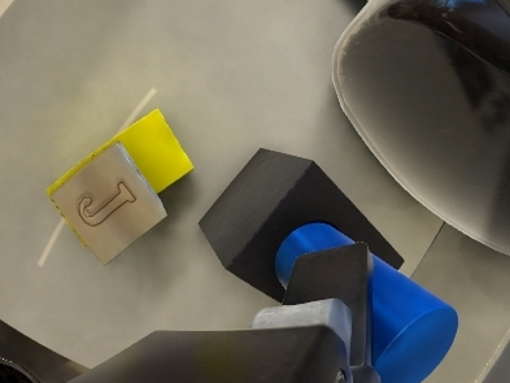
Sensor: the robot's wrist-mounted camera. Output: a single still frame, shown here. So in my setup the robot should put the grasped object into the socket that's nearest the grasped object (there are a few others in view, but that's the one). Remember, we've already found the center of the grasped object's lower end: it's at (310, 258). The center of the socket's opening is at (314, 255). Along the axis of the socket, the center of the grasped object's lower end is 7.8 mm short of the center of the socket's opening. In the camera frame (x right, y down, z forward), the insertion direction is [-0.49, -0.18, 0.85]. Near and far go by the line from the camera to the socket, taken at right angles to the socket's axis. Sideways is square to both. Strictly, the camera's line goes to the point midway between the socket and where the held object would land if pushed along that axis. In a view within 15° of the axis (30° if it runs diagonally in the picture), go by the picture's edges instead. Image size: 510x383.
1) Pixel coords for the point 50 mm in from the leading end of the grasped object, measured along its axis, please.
(394, 335)

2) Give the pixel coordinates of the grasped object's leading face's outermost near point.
(284, 238)

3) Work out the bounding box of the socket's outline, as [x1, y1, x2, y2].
[280, 219, 344, 288]

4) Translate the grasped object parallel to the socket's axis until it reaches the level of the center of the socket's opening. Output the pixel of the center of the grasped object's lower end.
(300, 250)

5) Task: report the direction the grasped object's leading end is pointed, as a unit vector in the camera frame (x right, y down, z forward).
[-0.42, -0.22, 0.88]

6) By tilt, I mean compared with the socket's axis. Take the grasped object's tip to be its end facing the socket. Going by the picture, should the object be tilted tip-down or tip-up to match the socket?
tip-down

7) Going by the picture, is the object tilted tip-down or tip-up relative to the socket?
tip-up

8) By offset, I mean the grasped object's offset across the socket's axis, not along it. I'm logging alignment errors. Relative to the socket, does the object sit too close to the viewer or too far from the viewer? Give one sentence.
It sits too close to the viewer.

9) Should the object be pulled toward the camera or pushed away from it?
pushed

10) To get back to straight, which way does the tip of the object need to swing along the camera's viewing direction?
Toward the camera

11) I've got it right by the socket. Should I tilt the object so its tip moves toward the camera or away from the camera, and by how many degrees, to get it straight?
Tip toward the camera, 2°
